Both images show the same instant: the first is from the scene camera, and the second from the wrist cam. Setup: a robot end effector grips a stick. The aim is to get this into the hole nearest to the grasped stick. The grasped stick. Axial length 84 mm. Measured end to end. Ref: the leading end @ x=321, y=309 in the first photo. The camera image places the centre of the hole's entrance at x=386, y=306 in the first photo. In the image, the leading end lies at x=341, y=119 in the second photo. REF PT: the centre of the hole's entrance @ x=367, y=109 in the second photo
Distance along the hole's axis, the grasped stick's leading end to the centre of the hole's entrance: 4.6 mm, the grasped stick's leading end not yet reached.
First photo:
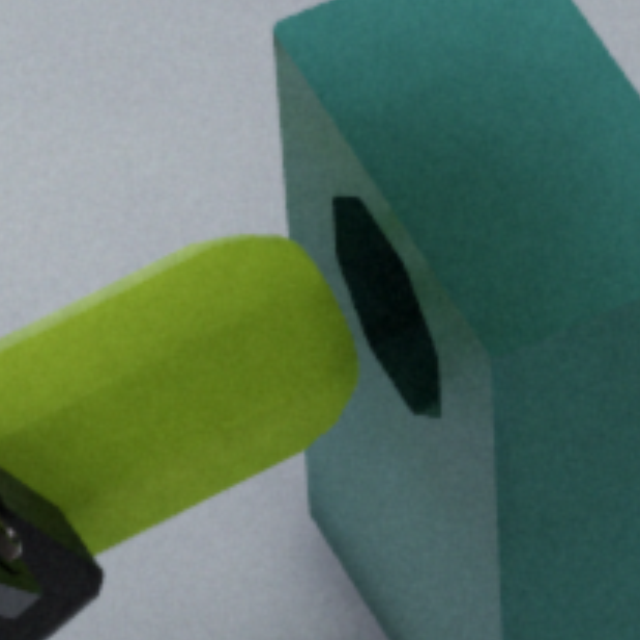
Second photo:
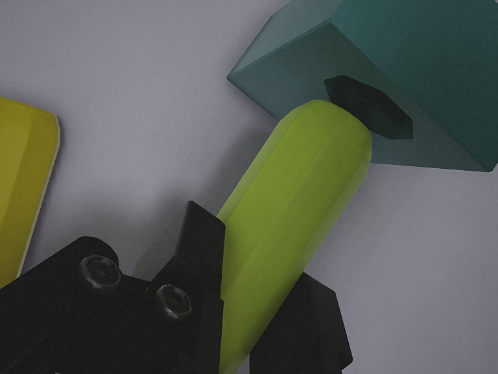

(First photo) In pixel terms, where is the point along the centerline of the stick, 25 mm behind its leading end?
x=58, y=441

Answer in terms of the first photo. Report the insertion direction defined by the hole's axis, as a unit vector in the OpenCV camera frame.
[0.90, -0.38, 0.24]

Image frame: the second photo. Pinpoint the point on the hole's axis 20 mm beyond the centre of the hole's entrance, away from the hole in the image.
x=311, y=191

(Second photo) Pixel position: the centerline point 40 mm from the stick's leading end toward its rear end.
x=229, y=288

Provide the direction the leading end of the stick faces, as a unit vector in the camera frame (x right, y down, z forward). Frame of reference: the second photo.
[0.55, -0.83, 0.03]

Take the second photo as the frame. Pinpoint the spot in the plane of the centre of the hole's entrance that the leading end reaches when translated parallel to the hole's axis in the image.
x=354, y=100

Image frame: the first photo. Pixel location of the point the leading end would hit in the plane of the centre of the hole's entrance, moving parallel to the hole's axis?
x=370, y=289

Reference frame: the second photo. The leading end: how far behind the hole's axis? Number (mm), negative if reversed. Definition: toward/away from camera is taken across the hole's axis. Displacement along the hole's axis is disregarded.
-0.3

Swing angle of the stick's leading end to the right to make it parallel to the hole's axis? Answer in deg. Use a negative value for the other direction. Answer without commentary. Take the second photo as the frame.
1

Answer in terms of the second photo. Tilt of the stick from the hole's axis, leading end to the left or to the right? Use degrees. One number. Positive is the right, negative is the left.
-1

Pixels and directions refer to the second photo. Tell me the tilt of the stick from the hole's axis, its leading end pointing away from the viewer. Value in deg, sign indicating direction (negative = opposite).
-4

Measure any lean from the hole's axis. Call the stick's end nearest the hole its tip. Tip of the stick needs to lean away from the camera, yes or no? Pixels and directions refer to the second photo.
Yes

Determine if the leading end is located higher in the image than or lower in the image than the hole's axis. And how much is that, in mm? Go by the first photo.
Higher, 1.8 mm

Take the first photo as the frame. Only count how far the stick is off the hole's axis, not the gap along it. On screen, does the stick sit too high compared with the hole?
Yes

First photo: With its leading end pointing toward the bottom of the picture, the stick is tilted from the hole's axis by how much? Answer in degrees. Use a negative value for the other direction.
-4
